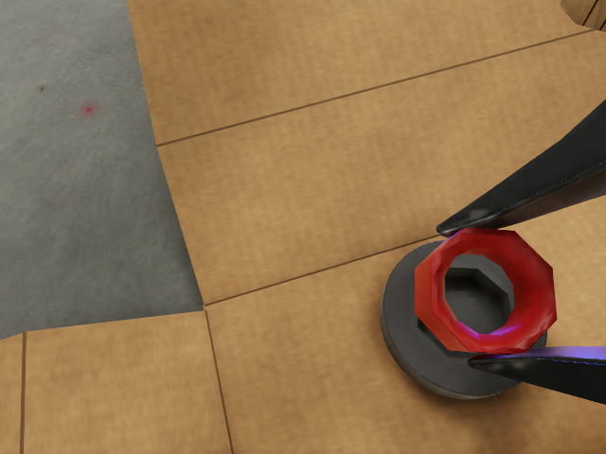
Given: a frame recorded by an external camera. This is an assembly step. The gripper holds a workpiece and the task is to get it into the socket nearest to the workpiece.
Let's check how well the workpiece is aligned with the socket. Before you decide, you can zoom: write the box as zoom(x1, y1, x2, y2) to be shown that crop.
zoom(300, 174, 580, 454)
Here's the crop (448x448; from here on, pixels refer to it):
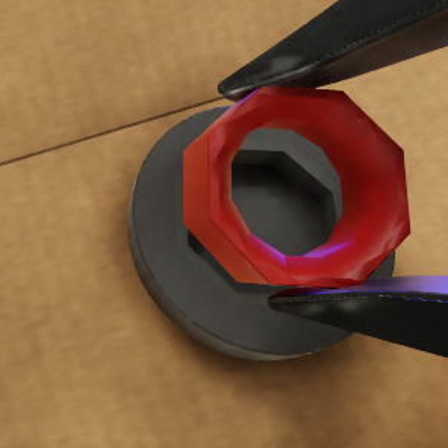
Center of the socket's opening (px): x=261, y=218
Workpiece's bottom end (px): x=270, y=193
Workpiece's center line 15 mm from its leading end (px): x=308, y=183
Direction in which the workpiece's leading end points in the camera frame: [-0.01, 0.26, 0.97]

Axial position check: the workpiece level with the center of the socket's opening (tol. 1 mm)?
No
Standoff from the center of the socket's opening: 31.5 mm
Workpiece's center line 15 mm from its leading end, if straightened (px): x=298, y=163
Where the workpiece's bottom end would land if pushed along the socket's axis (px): x=229, y=237
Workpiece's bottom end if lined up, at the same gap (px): x=309, y=170

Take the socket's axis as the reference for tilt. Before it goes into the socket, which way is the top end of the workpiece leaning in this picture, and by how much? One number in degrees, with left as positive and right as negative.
-3.7°

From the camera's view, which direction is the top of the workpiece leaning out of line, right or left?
Right

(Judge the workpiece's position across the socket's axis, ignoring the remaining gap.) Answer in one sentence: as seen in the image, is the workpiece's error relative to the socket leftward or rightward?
Its error is leftward.

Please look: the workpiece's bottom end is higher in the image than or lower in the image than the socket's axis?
Lower

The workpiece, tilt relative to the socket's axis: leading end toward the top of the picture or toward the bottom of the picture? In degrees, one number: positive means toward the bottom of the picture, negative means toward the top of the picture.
-12.4

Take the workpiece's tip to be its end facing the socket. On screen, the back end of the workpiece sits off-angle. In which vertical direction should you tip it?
Up
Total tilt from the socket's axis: 13.0°
